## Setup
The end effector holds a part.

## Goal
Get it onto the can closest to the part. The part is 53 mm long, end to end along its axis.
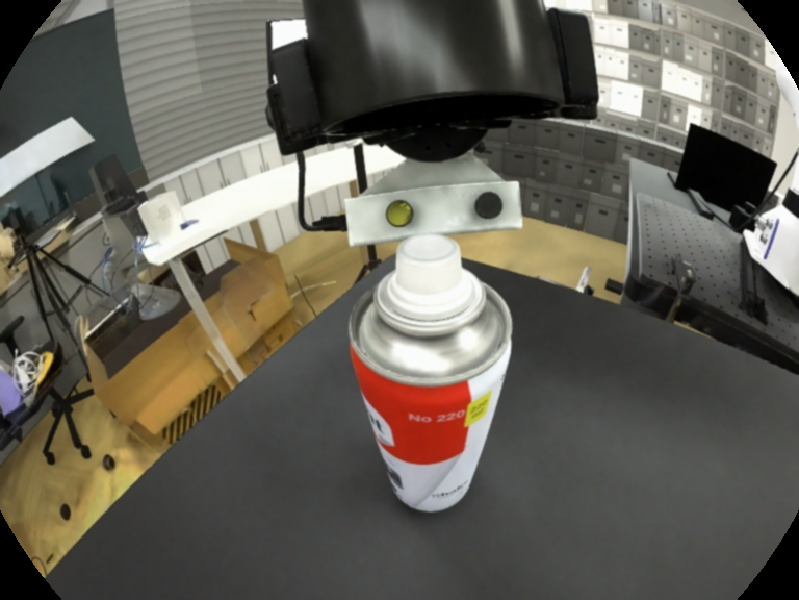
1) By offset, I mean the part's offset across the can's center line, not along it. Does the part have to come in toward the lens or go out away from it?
in
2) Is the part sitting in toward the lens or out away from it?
out
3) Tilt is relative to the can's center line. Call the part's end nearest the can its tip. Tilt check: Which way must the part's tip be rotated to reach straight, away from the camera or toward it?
The tip must be rotated 11° away from the camera.
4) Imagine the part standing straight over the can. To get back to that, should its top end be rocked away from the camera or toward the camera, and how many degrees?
Toward the camera, 11 degrees.
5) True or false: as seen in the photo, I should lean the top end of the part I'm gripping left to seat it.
False
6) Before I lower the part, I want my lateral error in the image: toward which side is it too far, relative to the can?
The right.
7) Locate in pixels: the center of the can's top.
(428, 246)
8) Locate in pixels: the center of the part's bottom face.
(442, 115)
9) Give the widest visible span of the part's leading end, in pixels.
243 px
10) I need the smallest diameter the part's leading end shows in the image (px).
29 px
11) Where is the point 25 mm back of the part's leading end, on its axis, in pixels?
(424, 16)
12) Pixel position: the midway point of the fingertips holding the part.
(437, 57)
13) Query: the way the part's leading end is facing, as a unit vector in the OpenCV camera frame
[0.16, 0.88, 0.45]
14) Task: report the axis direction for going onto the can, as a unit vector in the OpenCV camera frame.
[0.08, 0.78, 0.62]
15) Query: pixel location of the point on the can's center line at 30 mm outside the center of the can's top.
(422, 129)
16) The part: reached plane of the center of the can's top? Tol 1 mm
No
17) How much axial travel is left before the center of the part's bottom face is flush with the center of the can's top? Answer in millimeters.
33.1 mm
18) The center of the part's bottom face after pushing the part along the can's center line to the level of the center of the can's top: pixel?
(446, 244)
